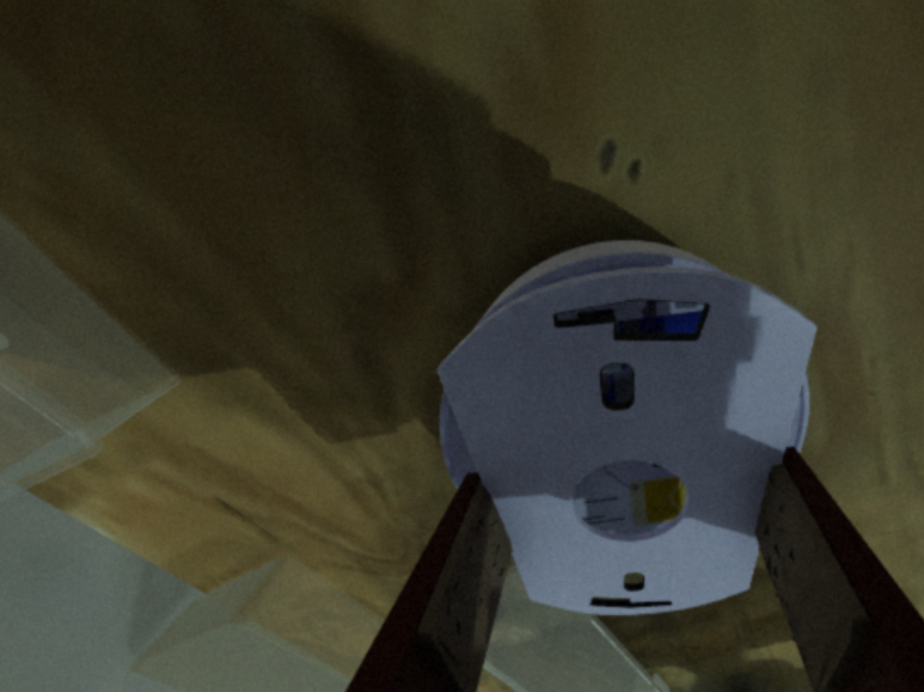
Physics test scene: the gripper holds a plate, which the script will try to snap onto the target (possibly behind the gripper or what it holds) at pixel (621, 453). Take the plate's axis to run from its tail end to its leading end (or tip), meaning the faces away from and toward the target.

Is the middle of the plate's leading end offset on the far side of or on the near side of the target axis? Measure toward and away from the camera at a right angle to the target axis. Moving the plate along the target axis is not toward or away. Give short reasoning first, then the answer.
Leading end at [626, 498], target at [621, 453]
Gap along the axis ≈ 24.0 mm
Pushed straight on, it lands at [618, 441]
Its miss has a component of 12.7 px to the near side
Scale that way ≈ 3.08 px/mm
Offset = 12.7 / 3.08 = 4.1 mm
So: Near side

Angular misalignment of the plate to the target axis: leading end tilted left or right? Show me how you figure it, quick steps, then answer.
Leading end at [626, 498]
10 mm back along its center line: [628, 533]
If it were straight, that would be at [631, 530]
The difference has a component of 3.8 px left
At about 4.9 px/mm, that's 3.8 / 4.9 = 0.8 mm
Its tail end leans asin(0.8 / 10) = 5° that way, so its leading end points right
So: Right

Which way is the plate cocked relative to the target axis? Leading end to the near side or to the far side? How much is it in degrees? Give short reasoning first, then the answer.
Leading end at [626, 498]
10 mm back along its center line: [628, 533]
If it were straight, that would be at [631, 530]
The difference has a component of 2.9 px to the far side
At about 3.45 px/mm, that's 2.9 / 3.45 = 0.8 mm
Its tail end leans asin(0.8 / 10) = 5° that way, so its leading end points to the near side
So: 5° to the near side
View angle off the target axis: 34°
